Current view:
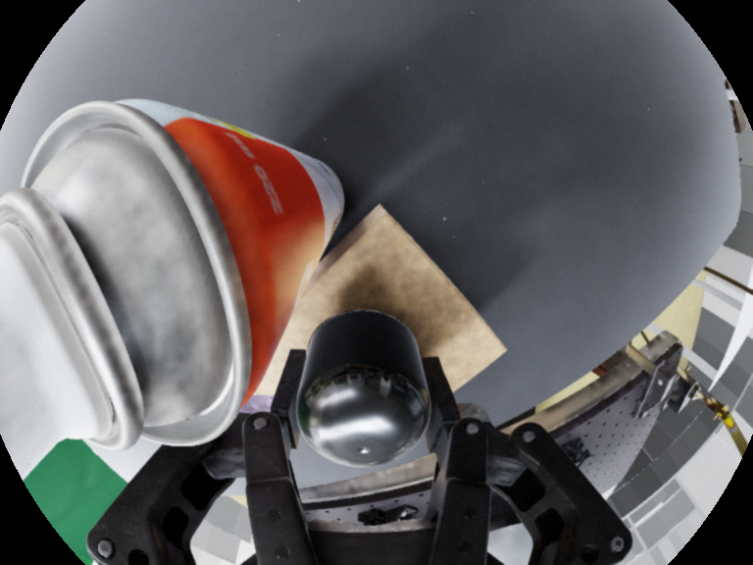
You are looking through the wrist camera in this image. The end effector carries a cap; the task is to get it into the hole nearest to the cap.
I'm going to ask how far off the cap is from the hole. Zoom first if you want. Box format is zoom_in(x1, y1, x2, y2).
zoom_in(230, 250, 490, 510)
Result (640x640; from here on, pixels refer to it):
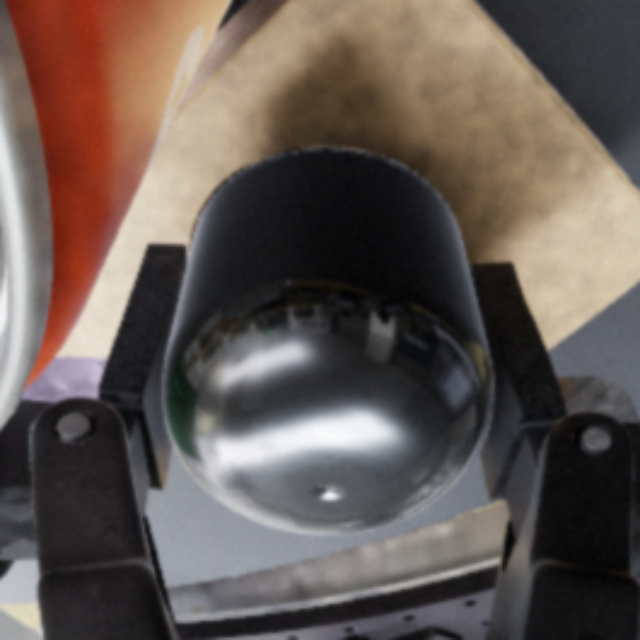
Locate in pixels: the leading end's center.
(327, 266)
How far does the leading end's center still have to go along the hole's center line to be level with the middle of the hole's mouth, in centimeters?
0.53 cm
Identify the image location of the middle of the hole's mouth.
(323, 266)
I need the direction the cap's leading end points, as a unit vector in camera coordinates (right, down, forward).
[-0.04, -0.38, 0.92]
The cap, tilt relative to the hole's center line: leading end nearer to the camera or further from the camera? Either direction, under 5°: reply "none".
none
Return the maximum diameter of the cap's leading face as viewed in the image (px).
270
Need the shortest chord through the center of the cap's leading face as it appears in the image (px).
213
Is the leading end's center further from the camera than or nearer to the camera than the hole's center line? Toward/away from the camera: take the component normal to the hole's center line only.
Nearer
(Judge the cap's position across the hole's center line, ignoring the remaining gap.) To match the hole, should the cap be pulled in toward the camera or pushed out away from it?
Pushed out
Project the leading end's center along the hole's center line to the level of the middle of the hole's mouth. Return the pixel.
(327, 250)
